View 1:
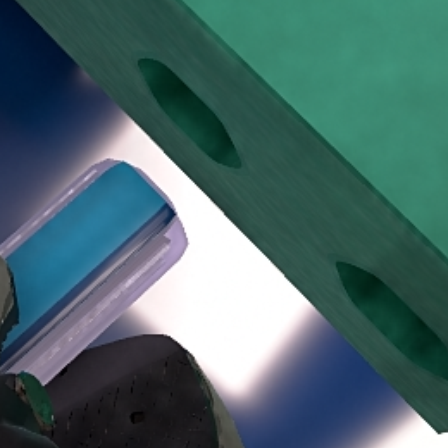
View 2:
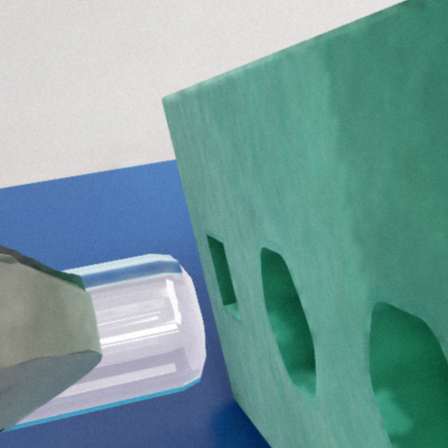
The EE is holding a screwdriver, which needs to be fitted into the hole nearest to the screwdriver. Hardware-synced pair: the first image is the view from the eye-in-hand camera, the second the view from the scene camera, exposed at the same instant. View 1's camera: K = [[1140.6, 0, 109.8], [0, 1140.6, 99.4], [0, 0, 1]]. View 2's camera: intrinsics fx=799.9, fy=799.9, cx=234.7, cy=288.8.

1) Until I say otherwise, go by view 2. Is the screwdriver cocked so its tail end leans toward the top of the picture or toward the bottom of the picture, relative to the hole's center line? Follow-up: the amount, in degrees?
4° up
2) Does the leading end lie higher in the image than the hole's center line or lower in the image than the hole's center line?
Higher
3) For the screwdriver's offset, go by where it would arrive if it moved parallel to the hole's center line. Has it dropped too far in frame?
No
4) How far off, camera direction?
11 mm too close to the camera.
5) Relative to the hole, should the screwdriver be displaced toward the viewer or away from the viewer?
Away from the viewer
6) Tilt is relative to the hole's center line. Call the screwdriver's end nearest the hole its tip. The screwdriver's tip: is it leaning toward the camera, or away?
away
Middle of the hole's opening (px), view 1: (188, 113)
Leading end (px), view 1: (155, 194)
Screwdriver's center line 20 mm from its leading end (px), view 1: (72, 269)
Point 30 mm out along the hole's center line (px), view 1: (70, 218)
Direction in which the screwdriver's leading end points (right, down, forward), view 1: [0.73, -0.63, 0.27]
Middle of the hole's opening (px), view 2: (287, 322)
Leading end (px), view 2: (196, 315)
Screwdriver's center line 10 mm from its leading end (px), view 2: (136, 327)
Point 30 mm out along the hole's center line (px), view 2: (125, 369)
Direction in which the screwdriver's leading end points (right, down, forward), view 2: [0.96, -0.20, 0.21]
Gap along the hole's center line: 17 mm
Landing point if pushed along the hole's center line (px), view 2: (292, 287)
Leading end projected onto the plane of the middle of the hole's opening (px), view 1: (223, 133)
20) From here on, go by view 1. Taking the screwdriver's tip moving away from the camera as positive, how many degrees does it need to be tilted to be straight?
-4°
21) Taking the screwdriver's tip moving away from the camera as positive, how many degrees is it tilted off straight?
4°
